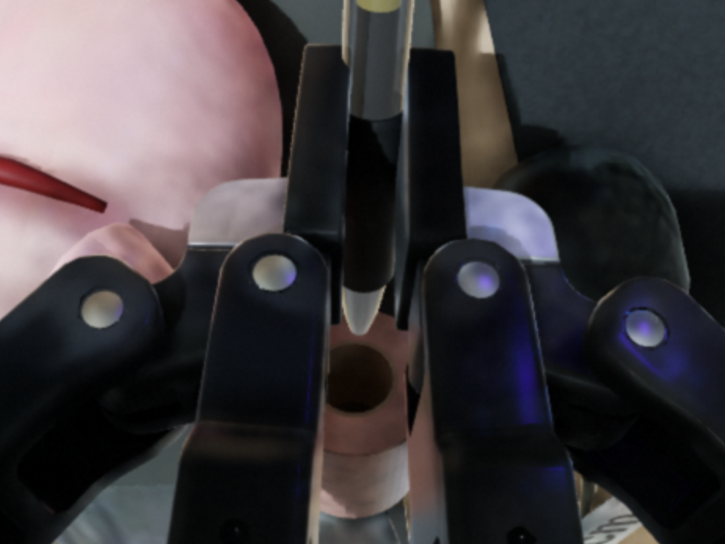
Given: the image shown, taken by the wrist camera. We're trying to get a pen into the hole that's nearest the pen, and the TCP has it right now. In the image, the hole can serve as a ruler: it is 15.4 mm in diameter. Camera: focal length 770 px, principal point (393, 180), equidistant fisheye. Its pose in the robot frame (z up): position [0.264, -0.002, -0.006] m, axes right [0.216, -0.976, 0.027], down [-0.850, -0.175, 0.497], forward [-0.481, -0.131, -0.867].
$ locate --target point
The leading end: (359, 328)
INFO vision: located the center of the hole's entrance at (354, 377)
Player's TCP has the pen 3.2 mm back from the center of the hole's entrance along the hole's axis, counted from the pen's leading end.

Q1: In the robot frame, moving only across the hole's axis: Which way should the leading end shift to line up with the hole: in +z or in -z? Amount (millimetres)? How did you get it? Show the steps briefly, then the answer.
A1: Move right ≈ -0.6 mm, along [0.16, -0.99, 0.01]
Move away from the camera ≈ -9.6 mm, along [0.32, 0.04, -0.95]
z: -0.6 × 0.01 + -9.6 × -0.95 = 9.1 mm
=> +z, 9.1 mm
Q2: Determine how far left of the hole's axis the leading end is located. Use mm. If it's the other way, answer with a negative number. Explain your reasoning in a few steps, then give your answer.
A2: Leading end at (359, 328), hole at (354, 377)
Gap along the axis ≈ 3.2 mm
Pushed straight in, it lands at (358, 336)
Its miss has a component of 3.1 px right
Scale that way ≈ 4.98 px/mm
Offset = 3.1 / 4.98 = 0.6 mm
=> -0.6
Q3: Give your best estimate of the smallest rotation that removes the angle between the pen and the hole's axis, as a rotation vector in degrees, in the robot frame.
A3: [1, -7, 1]
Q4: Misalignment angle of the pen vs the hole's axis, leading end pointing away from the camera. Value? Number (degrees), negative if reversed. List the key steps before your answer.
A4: If it were straight, the pen would be seen about 31° from end-on
It's seen about 38° from end-on
Its tail end leans 38 - 31 = 7° away from the camera, so its leading end points towards the camera
=> -7
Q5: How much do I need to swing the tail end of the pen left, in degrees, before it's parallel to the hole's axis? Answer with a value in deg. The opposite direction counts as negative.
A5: 1
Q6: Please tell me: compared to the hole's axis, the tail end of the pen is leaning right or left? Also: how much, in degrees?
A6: Right, 1°
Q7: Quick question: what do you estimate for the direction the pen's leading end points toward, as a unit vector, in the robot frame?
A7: [-0.97, -0.14, -0.19]
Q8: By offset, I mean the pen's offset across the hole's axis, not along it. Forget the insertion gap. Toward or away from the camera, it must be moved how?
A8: Toward the camera
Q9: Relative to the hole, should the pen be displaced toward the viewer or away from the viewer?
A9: Toward the viewer
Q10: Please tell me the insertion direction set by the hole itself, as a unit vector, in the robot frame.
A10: [-0.94, -0.16, -0.32]
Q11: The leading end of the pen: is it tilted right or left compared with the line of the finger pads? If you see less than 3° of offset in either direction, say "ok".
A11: ok
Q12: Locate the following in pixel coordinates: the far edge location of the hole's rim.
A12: (355, 343)
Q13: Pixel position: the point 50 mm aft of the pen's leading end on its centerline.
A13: (374, 129)
